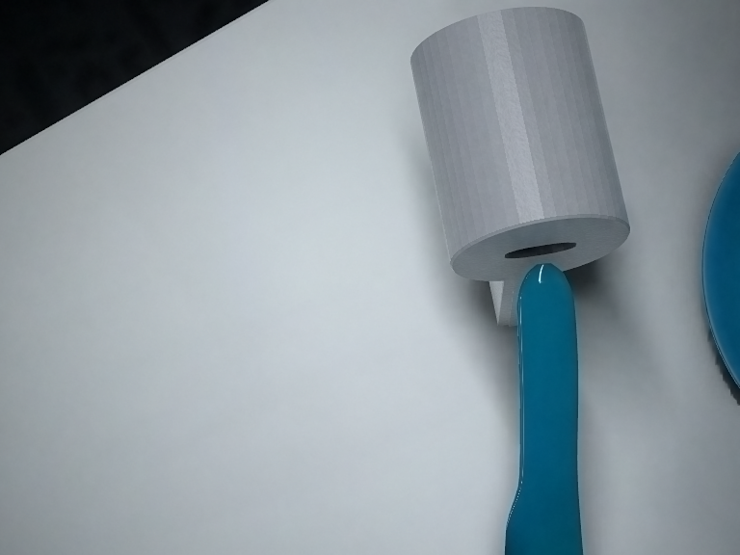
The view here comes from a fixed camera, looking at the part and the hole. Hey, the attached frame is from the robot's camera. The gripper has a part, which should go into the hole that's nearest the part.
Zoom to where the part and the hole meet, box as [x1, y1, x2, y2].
[420, 190, 710, 480]
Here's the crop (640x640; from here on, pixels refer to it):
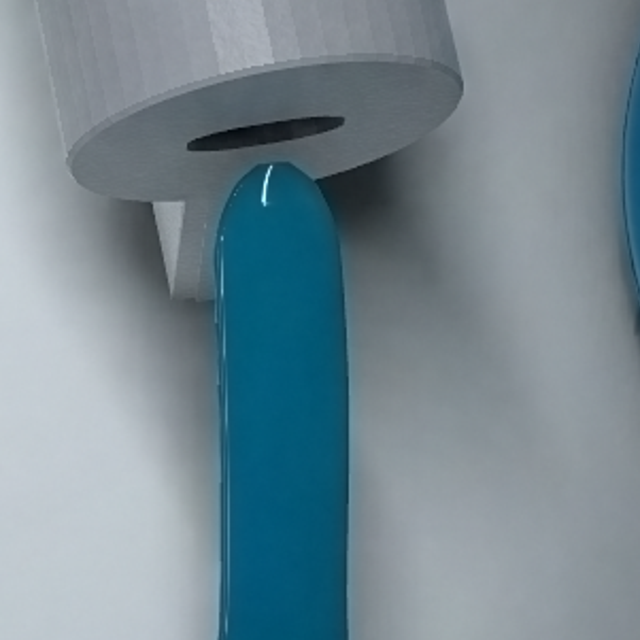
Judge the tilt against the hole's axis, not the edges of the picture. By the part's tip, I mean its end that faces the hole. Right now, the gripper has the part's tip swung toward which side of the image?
Right
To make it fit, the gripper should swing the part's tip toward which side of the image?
Left
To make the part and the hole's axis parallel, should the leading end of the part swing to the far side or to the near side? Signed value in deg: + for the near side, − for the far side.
-24
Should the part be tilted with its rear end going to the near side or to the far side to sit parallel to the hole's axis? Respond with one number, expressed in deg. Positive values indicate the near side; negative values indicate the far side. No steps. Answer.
+24
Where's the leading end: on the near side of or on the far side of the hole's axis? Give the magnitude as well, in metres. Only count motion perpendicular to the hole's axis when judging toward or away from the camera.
near side, 0.0003 m
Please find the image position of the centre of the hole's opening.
x=265, y=133
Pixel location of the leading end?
x=275, y=163
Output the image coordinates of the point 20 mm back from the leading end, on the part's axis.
x=279, y=379
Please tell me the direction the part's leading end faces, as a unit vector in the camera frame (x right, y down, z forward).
[-0.03, -0.99, -0.12]
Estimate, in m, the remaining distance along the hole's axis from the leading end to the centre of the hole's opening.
0.0030 m
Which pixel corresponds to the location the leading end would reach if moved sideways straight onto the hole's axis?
x=272, y=164
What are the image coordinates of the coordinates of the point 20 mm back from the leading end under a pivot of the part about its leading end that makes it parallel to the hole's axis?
x=318, y=371
